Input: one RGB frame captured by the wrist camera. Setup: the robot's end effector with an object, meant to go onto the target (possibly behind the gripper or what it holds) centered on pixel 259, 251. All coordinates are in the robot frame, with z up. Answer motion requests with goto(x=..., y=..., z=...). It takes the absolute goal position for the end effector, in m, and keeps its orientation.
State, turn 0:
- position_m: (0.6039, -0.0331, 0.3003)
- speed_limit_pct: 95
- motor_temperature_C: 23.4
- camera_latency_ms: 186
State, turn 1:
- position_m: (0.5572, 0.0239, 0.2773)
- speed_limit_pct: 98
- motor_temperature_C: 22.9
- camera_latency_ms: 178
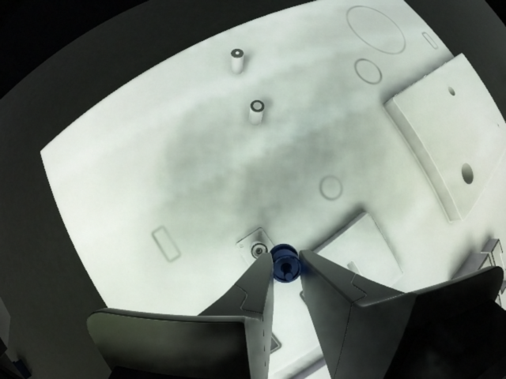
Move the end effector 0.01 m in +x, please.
goto(x=0.5672, y=0.0239, z=0.2773)
